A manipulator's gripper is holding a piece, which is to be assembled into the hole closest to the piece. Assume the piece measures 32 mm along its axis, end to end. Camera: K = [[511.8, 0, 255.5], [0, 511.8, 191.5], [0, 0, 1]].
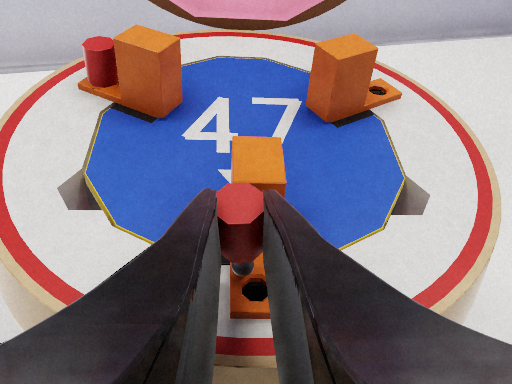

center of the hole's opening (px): x=255, y=287
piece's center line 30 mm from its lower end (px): x=238, y=206
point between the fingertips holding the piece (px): x=237, y=183
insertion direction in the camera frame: [-0.07, 0.74, 0.67]
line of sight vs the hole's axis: 37 deg
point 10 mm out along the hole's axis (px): x=258, y=263
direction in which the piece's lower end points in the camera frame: [0.02, 0.63, 0.77]
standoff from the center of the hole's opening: 1 mm
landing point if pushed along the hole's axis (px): x=243, y=275
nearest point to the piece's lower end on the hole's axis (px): x=256, y=285
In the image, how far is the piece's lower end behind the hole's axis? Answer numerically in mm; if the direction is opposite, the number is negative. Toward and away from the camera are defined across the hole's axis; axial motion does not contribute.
4
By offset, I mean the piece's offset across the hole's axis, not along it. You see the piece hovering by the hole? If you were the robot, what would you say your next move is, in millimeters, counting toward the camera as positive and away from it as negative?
+4 mm
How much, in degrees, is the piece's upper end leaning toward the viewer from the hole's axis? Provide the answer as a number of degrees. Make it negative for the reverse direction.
9
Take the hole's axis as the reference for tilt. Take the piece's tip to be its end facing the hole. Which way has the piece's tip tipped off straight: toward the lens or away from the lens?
Away from the lens, by 9°.
